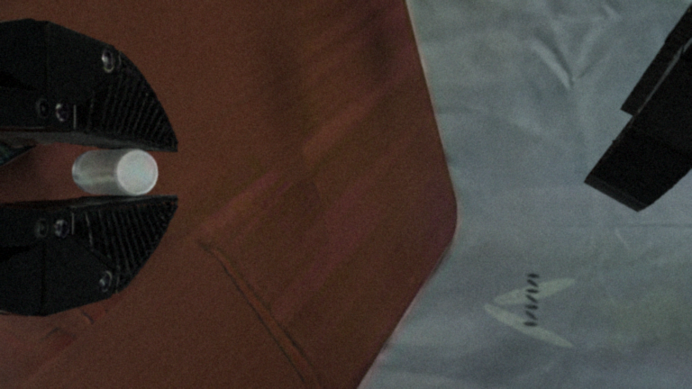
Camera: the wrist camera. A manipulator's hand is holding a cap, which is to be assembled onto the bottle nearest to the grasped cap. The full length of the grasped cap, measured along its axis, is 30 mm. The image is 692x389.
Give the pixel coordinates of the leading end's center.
[94, 172]
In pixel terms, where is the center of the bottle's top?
[45, 129]
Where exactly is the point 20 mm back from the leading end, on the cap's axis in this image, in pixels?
[122, 172]
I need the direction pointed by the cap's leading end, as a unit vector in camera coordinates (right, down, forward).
[-0.78, -0.03, 0.63]
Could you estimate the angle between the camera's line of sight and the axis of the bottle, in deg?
24
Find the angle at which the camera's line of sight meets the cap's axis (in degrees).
25
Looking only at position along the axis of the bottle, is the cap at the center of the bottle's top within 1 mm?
no
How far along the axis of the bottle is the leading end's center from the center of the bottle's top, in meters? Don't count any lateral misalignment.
0.024 m
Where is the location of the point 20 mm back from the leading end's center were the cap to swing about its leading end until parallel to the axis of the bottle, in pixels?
[125, 172]
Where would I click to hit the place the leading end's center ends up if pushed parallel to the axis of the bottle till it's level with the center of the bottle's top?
[63, 172]
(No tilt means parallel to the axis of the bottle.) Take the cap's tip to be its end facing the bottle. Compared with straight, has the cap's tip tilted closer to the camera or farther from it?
Farther from the camera.
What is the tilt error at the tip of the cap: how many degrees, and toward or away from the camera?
3° away from the camera
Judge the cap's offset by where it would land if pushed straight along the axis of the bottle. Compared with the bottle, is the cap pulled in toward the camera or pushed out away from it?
Pushed out
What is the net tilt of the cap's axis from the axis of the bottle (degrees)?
3
